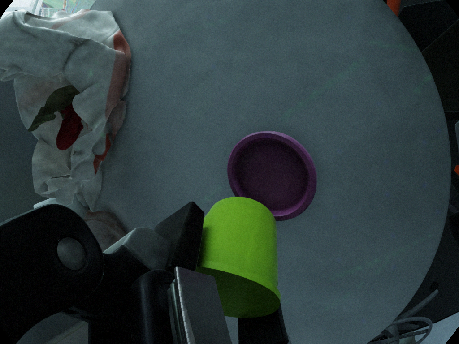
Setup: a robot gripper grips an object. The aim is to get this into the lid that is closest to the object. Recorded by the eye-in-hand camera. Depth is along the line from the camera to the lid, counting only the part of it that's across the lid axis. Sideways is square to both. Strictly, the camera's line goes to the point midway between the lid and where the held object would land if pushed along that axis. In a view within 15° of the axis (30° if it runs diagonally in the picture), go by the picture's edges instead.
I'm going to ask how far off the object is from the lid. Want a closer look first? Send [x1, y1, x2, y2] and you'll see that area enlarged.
[140, 74, 410, 344]
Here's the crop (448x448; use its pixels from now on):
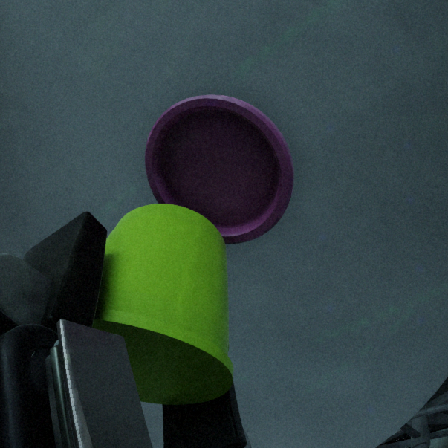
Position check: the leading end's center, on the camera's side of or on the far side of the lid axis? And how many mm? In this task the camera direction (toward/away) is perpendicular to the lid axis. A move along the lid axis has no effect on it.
Far side, 26 mm
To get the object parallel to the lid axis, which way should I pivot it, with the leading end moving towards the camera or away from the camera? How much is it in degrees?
0°
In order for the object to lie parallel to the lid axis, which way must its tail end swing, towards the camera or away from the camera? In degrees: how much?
0°
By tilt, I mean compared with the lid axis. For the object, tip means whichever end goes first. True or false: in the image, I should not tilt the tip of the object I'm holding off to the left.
True
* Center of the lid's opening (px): [213, 174]
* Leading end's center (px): [170, 245]
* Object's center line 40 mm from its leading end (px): [144, 352]
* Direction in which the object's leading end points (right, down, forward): [0.20, -0.47, 0.86]
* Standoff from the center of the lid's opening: 8 mm
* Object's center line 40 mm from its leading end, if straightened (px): [97, 318]
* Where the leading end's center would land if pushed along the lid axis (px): [179, 235]
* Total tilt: 21°
